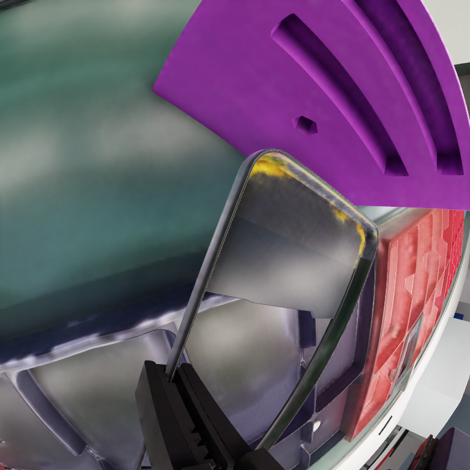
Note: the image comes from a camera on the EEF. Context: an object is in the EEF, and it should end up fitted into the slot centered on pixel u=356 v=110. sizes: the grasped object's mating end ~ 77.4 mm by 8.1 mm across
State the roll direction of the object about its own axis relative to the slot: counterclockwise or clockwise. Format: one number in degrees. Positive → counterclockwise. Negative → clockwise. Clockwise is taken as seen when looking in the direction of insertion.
0
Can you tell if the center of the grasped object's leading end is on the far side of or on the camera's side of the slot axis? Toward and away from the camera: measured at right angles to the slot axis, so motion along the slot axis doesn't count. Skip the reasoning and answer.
far side
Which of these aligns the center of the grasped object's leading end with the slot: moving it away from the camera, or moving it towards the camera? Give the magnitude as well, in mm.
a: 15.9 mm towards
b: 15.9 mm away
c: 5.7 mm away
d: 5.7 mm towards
a
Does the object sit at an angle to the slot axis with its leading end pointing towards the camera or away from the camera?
towards
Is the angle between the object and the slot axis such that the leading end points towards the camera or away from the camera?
towards
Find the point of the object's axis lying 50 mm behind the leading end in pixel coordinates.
[286, 323]
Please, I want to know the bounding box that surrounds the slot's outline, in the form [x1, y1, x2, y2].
[273, 14, 407, 176]
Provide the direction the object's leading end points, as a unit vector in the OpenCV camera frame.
[0.36, -0.93, -0.01]
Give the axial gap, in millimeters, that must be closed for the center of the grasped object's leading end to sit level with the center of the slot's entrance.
28.3 mm
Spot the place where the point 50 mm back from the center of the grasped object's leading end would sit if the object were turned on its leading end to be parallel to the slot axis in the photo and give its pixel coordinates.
[282, 327]
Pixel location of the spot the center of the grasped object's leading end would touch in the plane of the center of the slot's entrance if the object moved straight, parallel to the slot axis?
[351, 137]
